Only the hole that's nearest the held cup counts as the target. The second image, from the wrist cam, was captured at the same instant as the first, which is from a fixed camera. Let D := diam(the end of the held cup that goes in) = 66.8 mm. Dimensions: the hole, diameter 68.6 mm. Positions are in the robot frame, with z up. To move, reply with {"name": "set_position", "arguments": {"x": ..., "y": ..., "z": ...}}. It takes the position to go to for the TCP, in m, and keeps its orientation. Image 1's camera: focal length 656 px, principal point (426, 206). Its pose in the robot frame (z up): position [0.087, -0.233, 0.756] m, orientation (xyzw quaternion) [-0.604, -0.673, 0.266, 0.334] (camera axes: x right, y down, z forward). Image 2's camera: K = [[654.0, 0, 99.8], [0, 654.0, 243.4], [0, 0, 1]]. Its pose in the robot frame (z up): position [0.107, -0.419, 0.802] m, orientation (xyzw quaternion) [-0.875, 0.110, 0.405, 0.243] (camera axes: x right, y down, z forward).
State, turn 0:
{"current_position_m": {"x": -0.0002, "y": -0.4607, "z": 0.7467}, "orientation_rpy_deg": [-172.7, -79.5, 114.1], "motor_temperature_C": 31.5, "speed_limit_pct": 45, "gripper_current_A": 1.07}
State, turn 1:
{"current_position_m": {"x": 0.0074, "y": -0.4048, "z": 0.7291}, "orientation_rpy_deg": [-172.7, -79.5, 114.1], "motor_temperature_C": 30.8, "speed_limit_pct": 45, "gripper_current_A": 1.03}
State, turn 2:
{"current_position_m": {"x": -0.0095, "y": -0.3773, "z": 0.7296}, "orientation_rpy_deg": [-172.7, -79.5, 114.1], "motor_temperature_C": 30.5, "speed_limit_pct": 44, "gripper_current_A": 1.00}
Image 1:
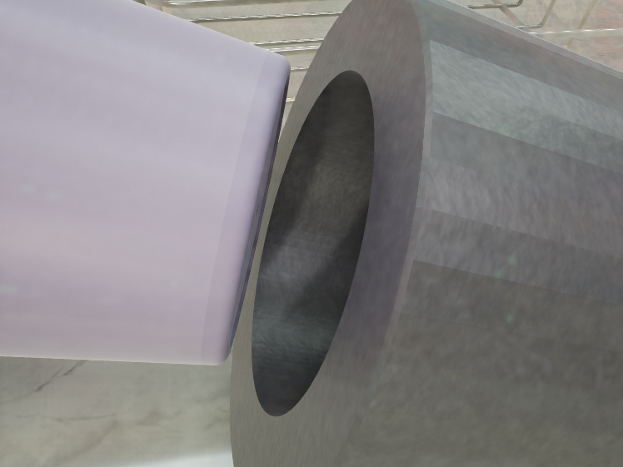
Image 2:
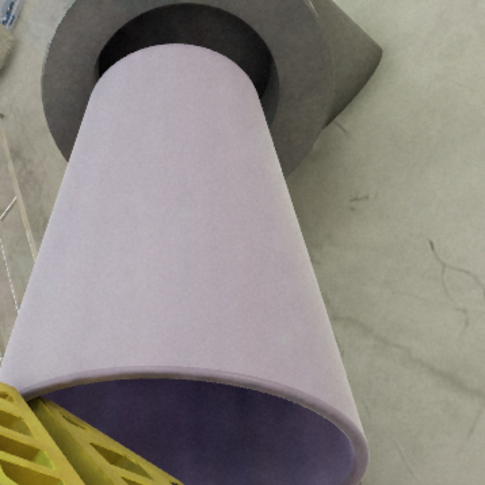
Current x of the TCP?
-0.0095 m
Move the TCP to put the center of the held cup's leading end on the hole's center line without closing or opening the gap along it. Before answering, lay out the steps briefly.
Now at {"x": -0.0095, "y": -0.3773, "z": 0.7296}
Move by {"x": 0.0043, "y": 0.0008, "z": -0.0006}
x: -0.0095 + 0.0043 = -0.0052
y: -0.3773 + 0.0008 = -0.3765
z: 0.7296 - 0.0006 = 0.7290
Answer: {"name": "set_position", "arguments": {"x": -0.0052, "y": -0.3765, "z": 0.7290}}
